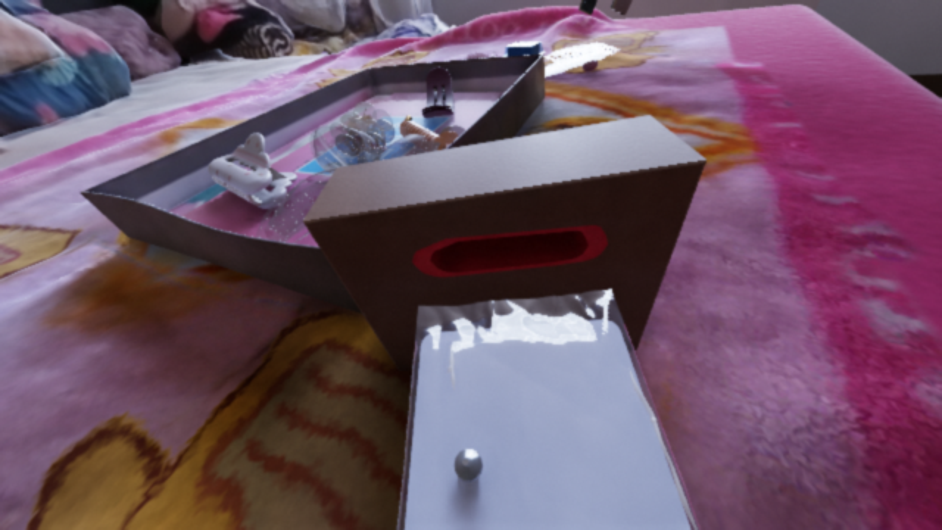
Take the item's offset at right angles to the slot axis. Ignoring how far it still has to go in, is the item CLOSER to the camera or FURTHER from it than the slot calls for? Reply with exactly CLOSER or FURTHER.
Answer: CLOSER

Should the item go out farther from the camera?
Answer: Yes

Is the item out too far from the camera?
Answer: No

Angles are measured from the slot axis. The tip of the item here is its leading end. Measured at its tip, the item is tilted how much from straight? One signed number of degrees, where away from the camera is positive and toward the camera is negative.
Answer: -7°

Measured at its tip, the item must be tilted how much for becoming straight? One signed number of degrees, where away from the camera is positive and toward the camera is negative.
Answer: +7°
